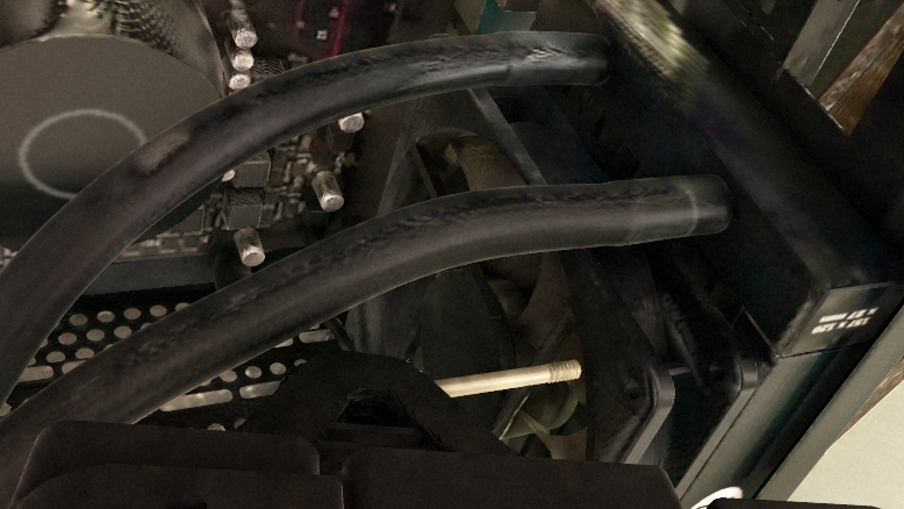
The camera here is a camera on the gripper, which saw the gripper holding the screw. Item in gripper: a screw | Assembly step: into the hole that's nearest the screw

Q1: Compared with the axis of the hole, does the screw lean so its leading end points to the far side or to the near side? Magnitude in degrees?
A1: 1.3° to the near side

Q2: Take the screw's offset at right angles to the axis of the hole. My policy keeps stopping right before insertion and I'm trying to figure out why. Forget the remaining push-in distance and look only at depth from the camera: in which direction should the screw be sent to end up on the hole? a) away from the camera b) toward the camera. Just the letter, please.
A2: a

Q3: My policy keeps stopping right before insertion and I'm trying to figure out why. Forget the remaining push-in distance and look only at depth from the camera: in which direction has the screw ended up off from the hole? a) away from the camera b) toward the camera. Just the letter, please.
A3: b

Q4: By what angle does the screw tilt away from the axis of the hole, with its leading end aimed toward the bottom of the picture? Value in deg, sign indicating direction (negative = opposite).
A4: +1.2
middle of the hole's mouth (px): (632, 389)
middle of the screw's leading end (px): (577, 368)
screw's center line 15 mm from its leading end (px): (503, 379)
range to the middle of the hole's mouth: 19.3 cm
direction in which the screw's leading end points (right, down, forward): [0.86, -0.04, 0.51]
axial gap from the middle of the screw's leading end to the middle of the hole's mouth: 13.0 mm
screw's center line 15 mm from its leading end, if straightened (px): (504, 381)
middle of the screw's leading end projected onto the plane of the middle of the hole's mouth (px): (636, 358)
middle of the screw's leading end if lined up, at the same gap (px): (574, 400)
